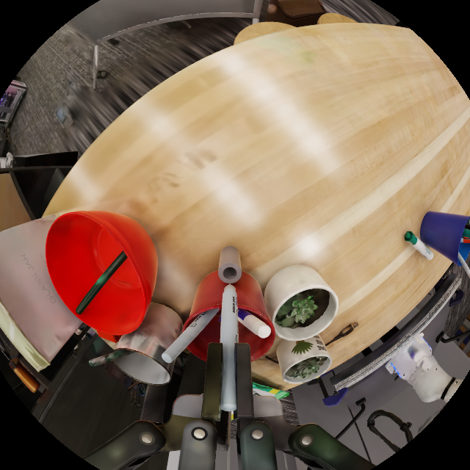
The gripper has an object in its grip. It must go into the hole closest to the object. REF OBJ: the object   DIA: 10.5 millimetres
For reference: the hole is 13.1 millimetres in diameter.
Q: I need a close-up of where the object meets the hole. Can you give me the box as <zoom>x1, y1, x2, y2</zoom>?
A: <zoom>190, 230, 290, 330</zoom>
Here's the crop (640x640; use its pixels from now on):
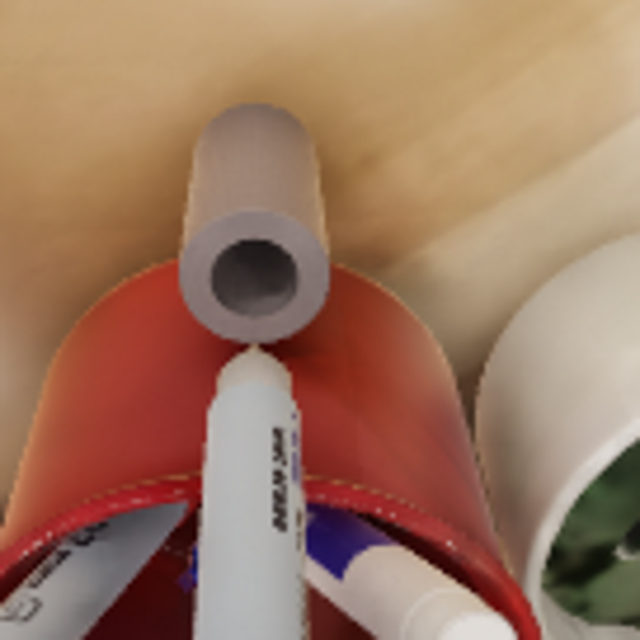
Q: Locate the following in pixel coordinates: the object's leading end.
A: (254, 347)
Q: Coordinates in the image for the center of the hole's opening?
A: (254, 279)
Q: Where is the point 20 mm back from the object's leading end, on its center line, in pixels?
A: (253, 445)
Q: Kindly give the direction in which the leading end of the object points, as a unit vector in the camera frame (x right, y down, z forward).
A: [-0.02, -0.31, 0.95]
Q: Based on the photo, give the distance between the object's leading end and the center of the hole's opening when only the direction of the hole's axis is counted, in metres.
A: 0.0266 m
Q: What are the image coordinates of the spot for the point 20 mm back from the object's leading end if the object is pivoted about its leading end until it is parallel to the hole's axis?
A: (254, 439)
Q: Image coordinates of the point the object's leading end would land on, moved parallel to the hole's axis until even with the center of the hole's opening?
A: (255, 254)
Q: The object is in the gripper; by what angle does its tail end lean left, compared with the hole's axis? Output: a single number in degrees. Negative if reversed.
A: 0.3
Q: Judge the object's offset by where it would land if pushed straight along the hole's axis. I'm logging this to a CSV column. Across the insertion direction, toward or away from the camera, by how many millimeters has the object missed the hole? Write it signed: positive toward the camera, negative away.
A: 4.1
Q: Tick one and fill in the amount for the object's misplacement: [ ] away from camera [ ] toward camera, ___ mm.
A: Toward camera, 4.1 mm
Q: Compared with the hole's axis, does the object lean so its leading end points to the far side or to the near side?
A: Near side
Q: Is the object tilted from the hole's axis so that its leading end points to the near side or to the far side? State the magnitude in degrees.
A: Near side, 2.3°
